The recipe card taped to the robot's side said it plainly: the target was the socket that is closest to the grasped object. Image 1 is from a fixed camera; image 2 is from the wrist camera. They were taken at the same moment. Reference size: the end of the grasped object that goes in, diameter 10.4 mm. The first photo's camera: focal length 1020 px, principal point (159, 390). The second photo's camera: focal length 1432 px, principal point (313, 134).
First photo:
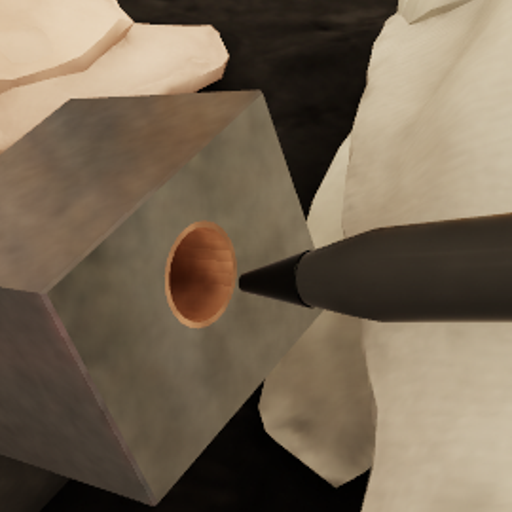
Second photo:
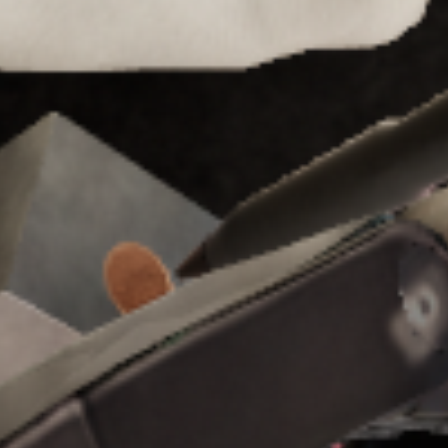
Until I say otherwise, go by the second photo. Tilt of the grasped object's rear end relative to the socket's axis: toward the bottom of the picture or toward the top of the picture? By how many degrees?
down, 0.9°
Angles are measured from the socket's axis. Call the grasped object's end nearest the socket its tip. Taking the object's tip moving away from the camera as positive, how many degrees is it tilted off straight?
7.7°
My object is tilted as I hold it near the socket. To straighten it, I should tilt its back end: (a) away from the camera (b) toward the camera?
a
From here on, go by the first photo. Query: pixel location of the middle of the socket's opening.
(202, 275)
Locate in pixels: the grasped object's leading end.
(243, 282)
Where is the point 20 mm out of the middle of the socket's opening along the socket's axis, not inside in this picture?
(333, 290)
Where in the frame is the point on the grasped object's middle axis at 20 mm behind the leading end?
(389, 274)
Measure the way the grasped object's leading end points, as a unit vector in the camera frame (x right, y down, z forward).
[-0.71, -0.03, 0.70]
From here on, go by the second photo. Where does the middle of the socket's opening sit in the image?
(139, 283)
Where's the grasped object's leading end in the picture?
(181, 273)
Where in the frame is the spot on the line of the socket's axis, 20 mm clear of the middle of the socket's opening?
(226, 234)
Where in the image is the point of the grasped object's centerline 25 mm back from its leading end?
(285, 220)
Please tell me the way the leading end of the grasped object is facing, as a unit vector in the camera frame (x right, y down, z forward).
[-0.63, 0.36, 0.68]
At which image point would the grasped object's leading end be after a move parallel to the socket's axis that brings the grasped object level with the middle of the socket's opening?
(146, 293)
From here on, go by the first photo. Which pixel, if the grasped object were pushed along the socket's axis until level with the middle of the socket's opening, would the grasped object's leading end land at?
(192, 276)
